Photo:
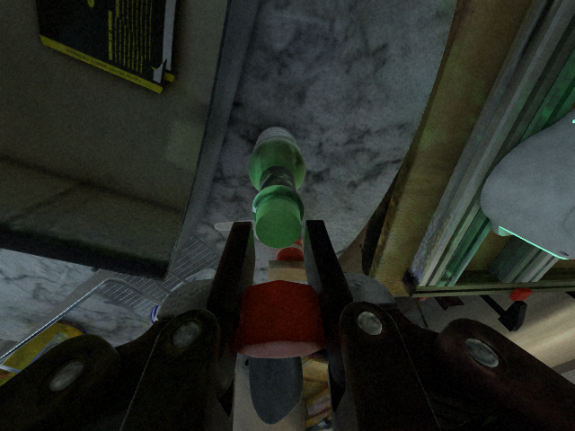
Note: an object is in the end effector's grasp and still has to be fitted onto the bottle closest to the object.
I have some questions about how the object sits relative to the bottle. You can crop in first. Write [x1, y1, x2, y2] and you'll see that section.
[130, 170, 360, 400]
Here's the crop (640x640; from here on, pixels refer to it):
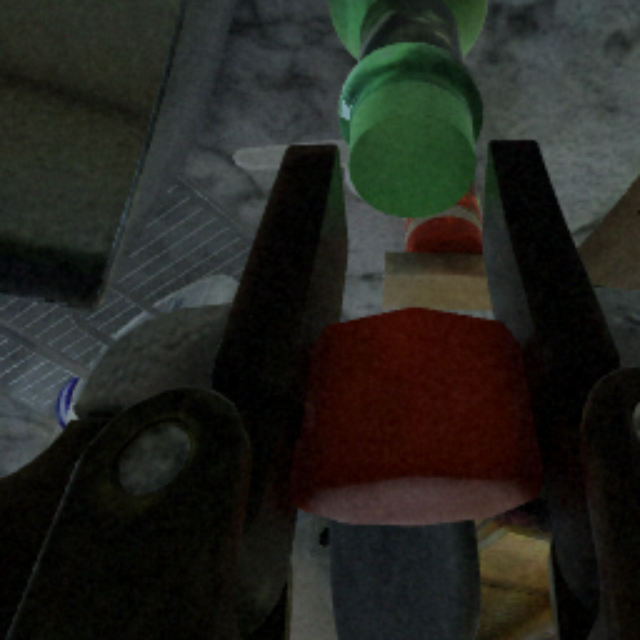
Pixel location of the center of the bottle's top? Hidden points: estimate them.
(412, 169)
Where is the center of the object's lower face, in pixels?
(416, 358)
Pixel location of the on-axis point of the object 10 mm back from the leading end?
(418, 462)
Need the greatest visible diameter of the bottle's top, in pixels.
129 px
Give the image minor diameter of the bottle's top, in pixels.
106 px
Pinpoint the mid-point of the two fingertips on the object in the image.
(413, 193)
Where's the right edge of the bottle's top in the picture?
(477, 167)
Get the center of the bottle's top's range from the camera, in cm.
9.4 cm
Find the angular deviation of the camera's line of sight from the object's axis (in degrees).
69°
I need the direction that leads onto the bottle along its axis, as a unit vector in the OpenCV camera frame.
[-0.05, -0.52, 0.85]
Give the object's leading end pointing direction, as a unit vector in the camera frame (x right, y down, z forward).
[-0.04, -0.72, 0.69]
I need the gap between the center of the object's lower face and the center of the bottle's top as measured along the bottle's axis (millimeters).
38 mm
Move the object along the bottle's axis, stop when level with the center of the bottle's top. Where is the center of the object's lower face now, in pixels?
(411, 162)
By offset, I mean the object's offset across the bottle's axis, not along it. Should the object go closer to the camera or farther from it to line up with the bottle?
Farther
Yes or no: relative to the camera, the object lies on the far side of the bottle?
No
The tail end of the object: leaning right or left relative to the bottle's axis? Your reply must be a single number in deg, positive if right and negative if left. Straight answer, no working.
-1
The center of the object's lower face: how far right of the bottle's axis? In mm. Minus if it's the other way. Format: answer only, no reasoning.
0
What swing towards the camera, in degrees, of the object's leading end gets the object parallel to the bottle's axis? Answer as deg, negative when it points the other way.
-15
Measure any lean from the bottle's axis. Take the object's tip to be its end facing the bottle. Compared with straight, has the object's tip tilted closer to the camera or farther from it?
Closer to the camera.
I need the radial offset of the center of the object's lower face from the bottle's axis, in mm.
2 mm
